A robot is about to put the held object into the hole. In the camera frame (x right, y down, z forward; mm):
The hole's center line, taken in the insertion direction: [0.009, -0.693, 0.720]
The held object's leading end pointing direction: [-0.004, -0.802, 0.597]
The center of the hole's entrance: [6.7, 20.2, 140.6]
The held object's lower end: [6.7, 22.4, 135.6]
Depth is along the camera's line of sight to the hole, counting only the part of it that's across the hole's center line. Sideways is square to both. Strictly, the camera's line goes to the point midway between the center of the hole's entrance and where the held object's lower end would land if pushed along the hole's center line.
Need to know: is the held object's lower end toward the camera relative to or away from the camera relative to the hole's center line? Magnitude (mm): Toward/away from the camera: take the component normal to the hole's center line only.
Toward, 1.9 mm
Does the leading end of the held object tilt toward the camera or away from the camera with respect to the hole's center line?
Toward
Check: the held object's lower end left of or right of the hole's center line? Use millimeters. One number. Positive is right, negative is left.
0.1
